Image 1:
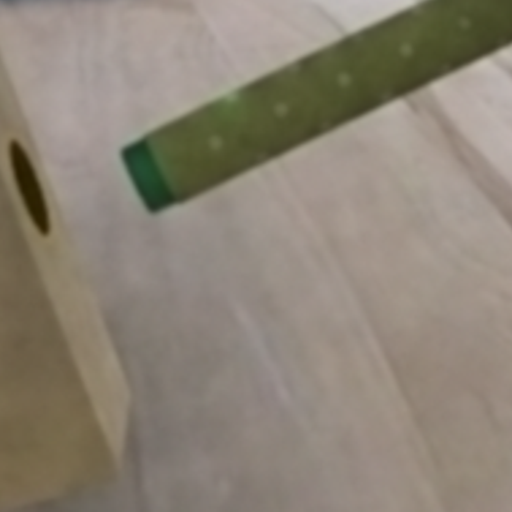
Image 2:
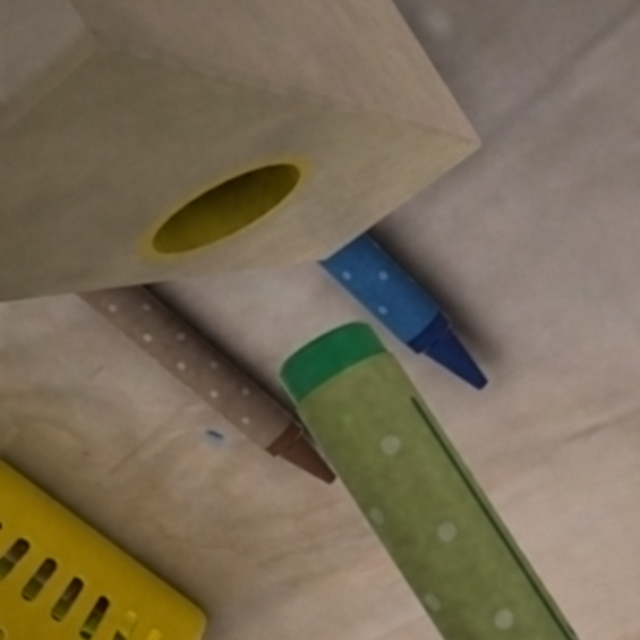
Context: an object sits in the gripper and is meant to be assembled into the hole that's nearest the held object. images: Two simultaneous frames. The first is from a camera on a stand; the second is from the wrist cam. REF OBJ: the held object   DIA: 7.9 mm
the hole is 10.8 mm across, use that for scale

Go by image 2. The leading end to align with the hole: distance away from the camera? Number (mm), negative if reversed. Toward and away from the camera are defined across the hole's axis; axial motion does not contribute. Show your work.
Image 2: leading end at (323, 347), hole at (229, 209)
Image 1: leading end at (135, 182), hole at (30, 187)
Let g be the gap along the axis, d the offset away from image 2's camera, and s the offset to the right in image 2
s ≈ 0.0 mm
In image 2 it looks 11.2 mm out along the axis: 0.96 g + 0.29 d = 11.2
In image 1 it looks 3.1 mm across the axis (down is positive): 0.93 d + 0.36 s = 3.1
Solving: g = 10.7 mm, d = 3.3 mm
So: -3.3
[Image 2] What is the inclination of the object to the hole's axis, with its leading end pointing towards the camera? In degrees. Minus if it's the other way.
-7
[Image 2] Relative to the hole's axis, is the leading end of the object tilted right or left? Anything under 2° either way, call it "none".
none
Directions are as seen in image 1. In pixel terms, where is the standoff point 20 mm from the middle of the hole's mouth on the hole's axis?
(212, 123)
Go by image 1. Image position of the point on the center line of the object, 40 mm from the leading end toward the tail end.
(476, 18)
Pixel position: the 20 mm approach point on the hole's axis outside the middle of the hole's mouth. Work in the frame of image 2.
(396, 455)
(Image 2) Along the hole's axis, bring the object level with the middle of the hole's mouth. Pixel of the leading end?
(237, 221)
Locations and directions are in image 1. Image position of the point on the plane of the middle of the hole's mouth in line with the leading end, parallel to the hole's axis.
(38, 217)
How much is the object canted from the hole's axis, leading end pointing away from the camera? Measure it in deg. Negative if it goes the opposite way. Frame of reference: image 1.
-1
